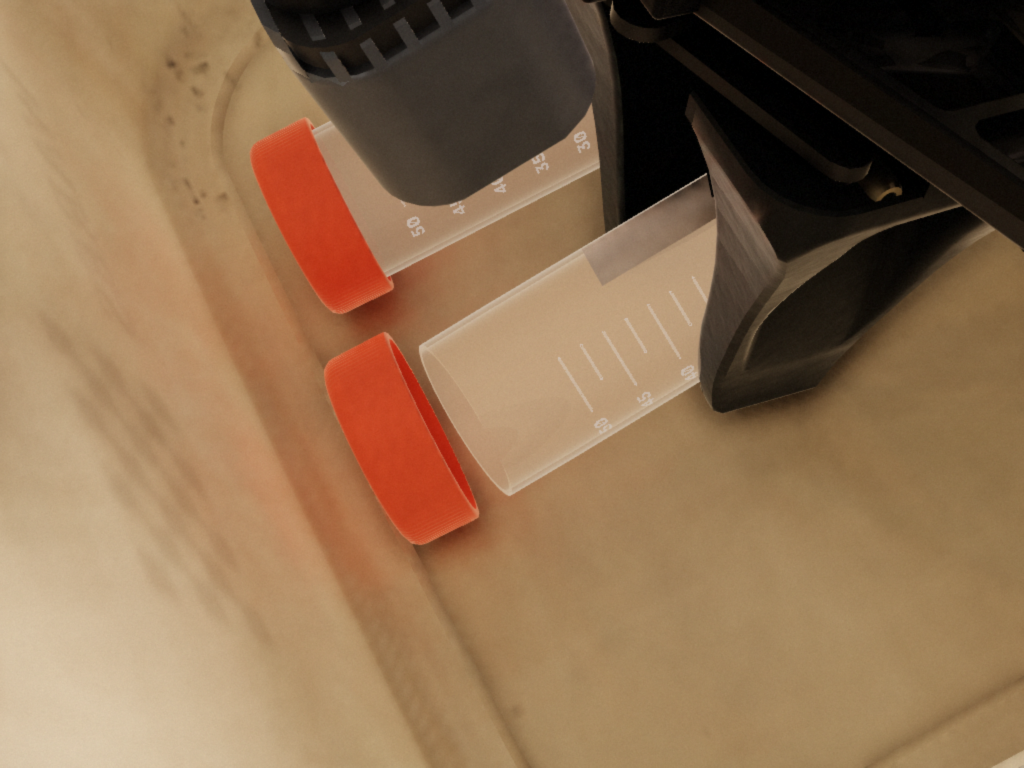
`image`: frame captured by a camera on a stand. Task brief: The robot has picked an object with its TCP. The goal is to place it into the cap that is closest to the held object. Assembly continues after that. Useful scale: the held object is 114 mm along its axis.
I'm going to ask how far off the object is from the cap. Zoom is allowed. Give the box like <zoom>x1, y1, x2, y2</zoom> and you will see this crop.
<zoom>310, 140, 850, 680</zoom>
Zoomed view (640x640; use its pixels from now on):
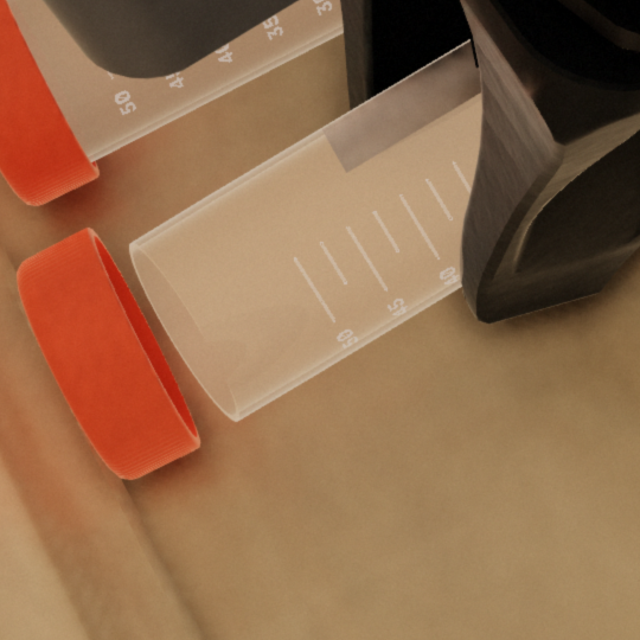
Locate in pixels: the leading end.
(184, 331)
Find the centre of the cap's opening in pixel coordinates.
(145, 336)
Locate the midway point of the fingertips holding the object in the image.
(470, 205)
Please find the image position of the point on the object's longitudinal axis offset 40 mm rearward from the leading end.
(425, 187)
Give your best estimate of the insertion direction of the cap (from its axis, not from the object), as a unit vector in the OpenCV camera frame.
[-0.89, 0.45, 0.01]
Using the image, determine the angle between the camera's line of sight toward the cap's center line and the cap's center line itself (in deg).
86.2°
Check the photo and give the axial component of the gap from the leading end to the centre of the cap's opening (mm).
5.1 mm
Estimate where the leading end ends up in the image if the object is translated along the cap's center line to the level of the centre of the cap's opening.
(153, 347)
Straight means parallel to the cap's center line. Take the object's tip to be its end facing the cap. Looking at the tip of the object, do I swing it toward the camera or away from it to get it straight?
Toward
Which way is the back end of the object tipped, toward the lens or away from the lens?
Toward the lens
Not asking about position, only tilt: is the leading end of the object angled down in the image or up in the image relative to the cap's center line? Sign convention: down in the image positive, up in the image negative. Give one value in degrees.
4.1
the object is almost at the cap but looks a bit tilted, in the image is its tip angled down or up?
its tip is angled down.
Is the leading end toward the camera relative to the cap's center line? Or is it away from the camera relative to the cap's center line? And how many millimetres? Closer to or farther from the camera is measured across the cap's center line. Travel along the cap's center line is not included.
Hard to tell from this view: somewhere between 2.0 mm toward and 10.0 mm away. I'd look again from closer, or from another side.
